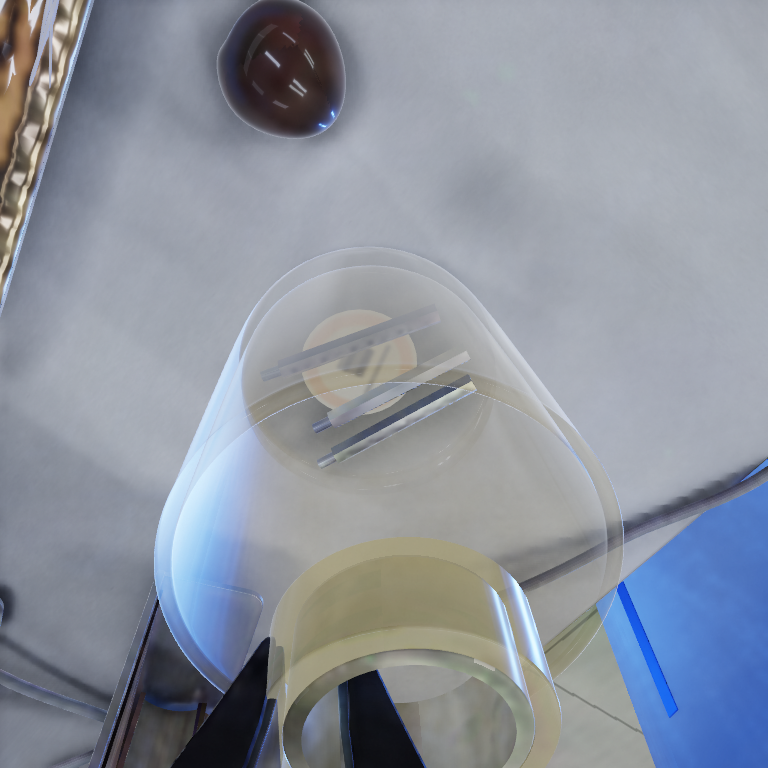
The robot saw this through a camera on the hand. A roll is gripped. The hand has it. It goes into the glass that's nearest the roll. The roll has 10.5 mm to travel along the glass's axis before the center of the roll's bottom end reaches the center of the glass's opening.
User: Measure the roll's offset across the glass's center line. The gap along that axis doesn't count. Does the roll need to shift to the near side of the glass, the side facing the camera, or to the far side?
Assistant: near
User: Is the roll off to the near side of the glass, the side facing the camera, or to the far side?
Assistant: far
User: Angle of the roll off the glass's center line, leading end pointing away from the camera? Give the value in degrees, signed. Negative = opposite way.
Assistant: -1
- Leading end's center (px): (402,639)
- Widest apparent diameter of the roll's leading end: 263 px
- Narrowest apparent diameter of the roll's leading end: 191 px
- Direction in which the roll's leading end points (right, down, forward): [-0.03, -0.44, 0.90]
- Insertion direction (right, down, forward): [-0.07, -0.42, 0.91]
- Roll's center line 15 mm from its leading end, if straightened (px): (412,723)
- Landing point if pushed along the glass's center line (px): (396,592)
